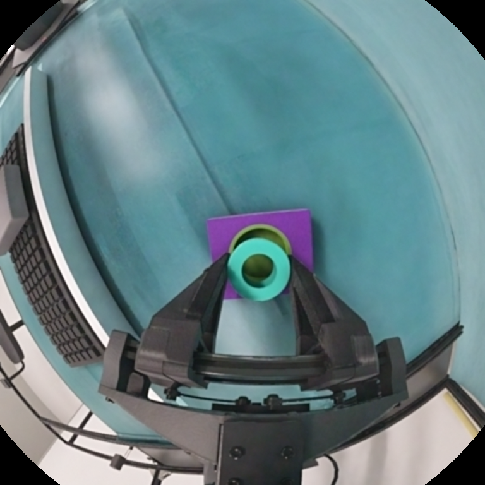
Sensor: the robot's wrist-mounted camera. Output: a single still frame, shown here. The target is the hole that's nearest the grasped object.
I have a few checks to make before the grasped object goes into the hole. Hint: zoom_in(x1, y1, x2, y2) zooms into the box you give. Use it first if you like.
zoom_in(190, 220, 320, 350)
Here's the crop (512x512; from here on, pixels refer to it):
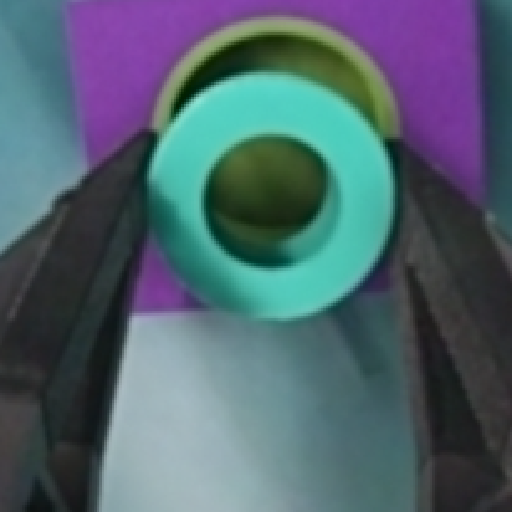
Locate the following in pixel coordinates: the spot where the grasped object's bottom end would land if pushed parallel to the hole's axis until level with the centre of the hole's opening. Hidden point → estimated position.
(266, 174)
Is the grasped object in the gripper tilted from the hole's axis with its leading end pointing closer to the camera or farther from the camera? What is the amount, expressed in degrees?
7° farther
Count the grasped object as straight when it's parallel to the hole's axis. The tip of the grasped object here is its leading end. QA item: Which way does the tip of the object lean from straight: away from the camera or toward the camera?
The tip leans 7° away from the camera.
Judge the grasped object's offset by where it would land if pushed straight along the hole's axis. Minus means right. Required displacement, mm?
-2.8 mm
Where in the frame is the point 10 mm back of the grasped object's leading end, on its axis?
(269, 193)
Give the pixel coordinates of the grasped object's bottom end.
(267, 183)
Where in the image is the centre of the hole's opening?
(276, 143)
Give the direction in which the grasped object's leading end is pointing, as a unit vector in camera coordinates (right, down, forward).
[0.04, -0.06, 1.00]
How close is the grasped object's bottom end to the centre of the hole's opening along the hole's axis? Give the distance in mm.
Can't tell exactly from nearly end-on: roughly 0 to 17 mm. A look from the side would settle it.
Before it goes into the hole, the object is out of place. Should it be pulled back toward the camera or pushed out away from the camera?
Pulled back
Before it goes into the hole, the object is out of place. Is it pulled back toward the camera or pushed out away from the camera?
Pushed out
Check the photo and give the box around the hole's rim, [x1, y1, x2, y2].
[165, 32, 385, 246]
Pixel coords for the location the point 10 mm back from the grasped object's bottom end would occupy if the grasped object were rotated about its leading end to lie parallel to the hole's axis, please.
(268, 199)
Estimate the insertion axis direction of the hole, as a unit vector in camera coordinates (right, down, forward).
[0.04, -0.18, 0.98]
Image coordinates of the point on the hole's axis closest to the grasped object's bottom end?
(277, 150)
